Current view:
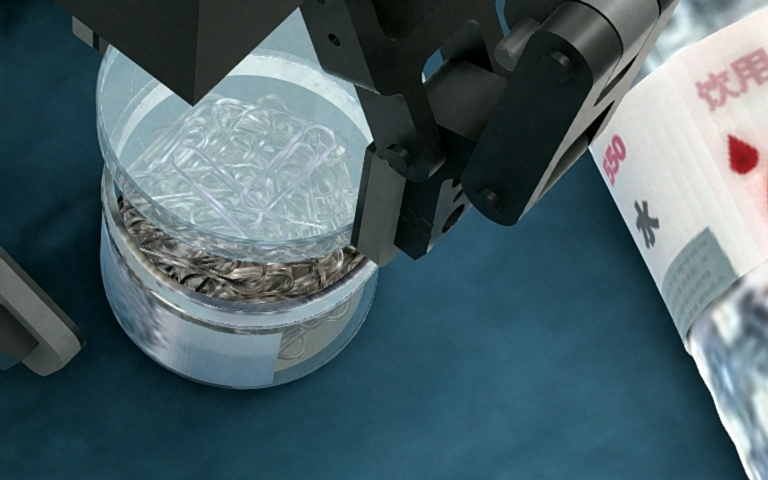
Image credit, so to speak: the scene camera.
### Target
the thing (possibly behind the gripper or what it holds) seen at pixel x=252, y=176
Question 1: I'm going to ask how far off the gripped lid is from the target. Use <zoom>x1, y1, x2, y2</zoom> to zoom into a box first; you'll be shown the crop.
<zoom>60, 0, 530, 470</zoom>
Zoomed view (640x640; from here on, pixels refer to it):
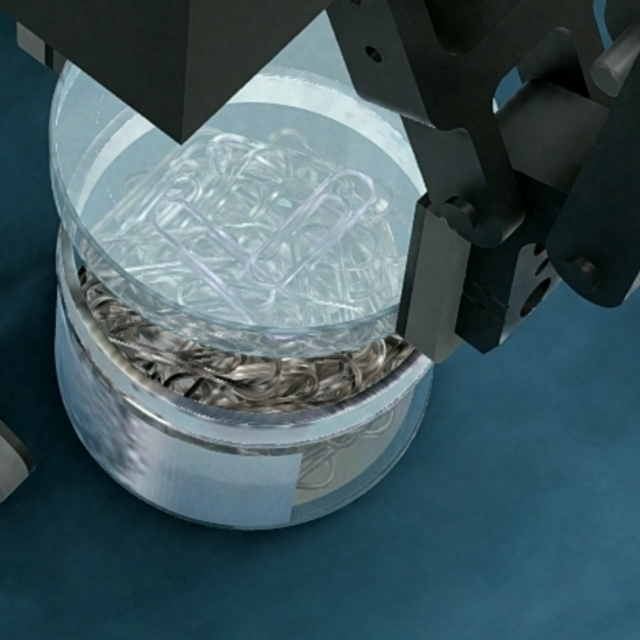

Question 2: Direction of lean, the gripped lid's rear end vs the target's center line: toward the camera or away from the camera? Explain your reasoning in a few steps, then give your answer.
If it were straight, the gripped lid would be seen about 28° from end-on
It's seen about 34° from end-on
Its rear end leans 34 - 28 = 6° away from the camera, so its bottom points toward the camera
Answer: Away

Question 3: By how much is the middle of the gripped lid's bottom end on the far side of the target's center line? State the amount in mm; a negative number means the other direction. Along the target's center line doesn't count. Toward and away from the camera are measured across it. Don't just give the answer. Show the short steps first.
Bottom at (274, 165), target at (262, 240)
Gap along the axis ≈ 23.2 mm
Pushed straight on, it lands at (262, 240)
Its miss has a component of 0.0 px toward the camera
Scale that way ≈ 6.28 px/mm
Offset = 0.0 / 6.28 = 0.0 mm
Answer: 0.0
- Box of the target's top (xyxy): [61, 63, 460, 425]
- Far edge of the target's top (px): (289, 65)
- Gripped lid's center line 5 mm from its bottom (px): (277, 145)
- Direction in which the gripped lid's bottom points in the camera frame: [-0.12, 0.52, 0.85]
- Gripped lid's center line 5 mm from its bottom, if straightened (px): (276, 148)
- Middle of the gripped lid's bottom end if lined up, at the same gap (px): (273, 165)
